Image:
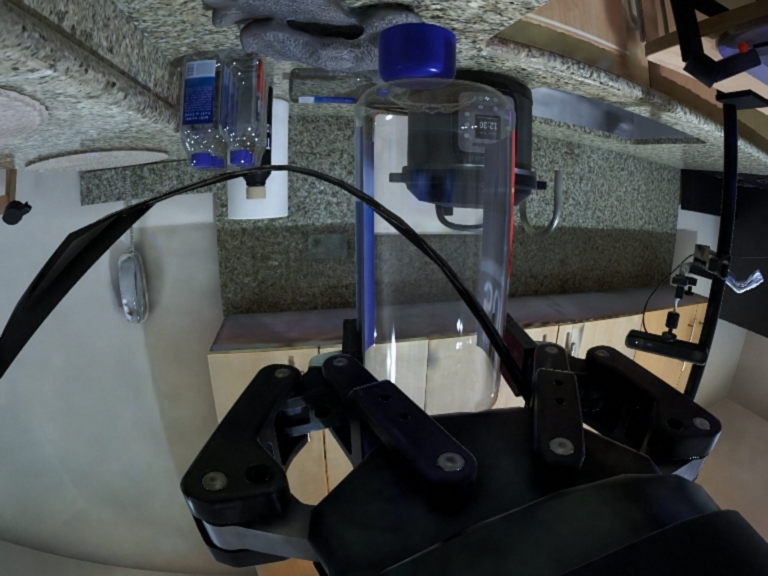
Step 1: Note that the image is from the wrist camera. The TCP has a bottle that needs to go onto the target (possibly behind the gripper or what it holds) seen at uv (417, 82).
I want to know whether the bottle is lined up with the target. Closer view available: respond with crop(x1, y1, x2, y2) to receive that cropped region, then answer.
crop(270, 30, 560, 320)
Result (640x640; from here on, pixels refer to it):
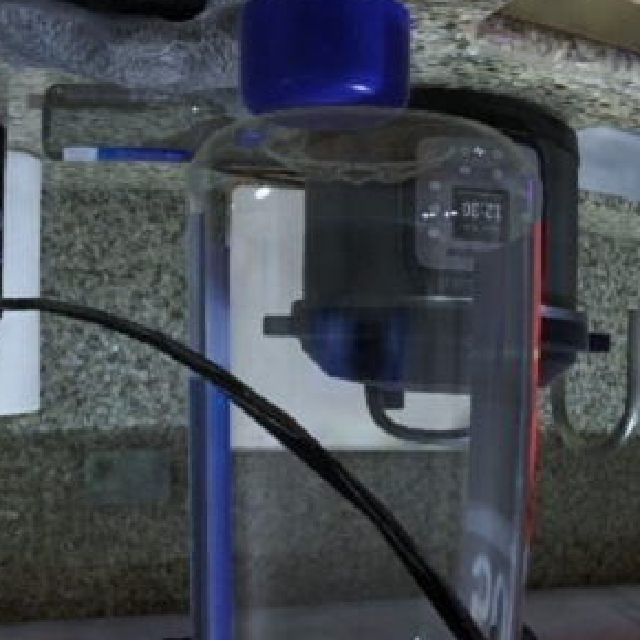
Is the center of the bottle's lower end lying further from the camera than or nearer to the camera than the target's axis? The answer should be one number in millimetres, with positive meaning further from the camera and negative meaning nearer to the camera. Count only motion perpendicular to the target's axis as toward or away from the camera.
5.5
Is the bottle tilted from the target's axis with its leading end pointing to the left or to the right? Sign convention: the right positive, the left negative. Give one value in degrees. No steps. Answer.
-1
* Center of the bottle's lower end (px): (359, 139)
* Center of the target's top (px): (324, 115)
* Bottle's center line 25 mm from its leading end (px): (359, 268)
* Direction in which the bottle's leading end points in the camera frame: [0.00, -0.97, -0.25]
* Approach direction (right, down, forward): [0.01, -0.97, -0.25]
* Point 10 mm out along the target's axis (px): (324, 167)
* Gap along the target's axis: 3.0 mm
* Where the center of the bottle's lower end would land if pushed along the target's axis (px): (359, 124)
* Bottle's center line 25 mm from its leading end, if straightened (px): (357, 268)
